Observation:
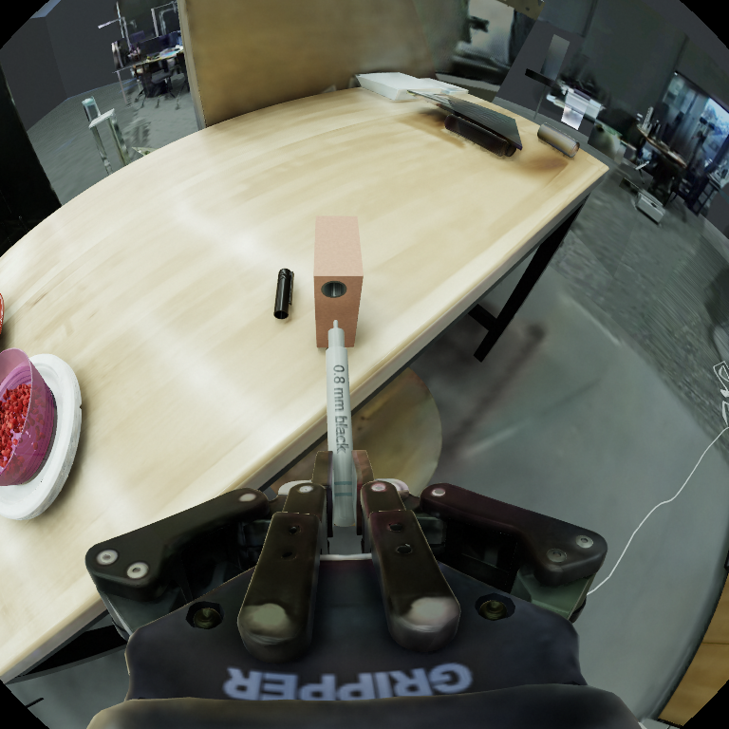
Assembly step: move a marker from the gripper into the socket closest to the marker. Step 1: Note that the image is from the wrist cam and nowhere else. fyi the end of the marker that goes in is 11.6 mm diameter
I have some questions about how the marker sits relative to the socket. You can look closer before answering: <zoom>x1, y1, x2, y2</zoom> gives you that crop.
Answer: <zoom>260, 260, 410, 410</zoom>
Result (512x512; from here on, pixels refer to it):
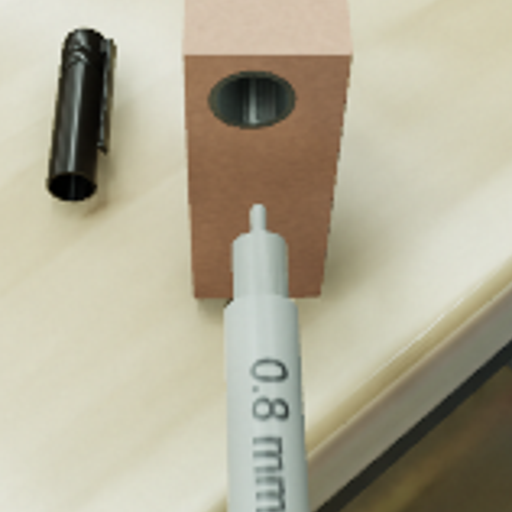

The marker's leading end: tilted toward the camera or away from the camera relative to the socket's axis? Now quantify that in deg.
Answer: Toward, 0.3°

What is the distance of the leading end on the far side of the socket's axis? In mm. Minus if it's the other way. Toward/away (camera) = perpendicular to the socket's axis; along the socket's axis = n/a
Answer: 2.0

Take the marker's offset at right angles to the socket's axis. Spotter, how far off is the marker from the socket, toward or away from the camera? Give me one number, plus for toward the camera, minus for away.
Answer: -2.0 mm

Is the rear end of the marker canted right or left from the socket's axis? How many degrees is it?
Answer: Left, 0.2°

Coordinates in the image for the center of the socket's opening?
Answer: (252, 100)

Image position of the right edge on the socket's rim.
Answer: (288, 99)

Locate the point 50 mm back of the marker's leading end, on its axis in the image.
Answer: (268, 488)

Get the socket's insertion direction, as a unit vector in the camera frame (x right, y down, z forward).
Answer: [-0.07, -0.87, 0.48]

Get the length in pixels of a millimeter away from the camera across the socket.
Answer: 3.8

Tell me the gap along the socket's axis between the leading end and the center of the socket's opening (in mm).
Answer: 21.5 mm

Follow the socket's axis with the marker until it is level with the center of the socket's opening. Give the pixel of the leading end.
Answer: (255, 108)

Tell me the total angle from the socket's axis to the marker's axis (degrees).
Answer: 0.4°
